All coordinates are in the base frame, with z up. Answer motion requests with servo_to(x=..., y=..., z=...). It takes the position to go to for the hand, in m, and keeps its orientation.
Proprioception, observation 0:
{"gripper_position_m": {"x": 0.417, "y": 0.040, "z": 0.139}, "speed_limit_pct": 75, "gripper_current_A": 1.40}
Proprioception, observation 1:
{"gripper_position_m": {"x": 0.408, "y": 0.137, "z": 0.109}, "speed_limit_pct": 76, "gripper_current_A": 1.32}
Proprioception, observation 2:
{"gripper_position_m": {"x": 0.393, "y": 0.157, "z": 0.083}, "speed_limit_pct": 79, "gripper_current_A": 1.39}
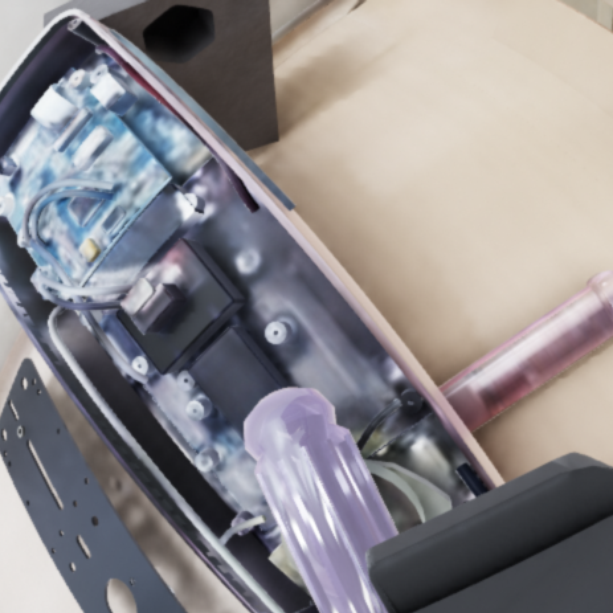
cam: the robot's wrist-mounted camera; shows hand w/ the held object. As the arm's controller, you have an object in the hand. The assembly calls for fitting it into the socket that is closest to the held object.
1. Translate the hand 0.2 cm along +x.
servo_to(x=0.395, y=0.157, z=0.083)

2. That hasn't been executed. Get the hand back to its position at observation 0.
servo_to(x=0.417, y=0.040, z=0.139)
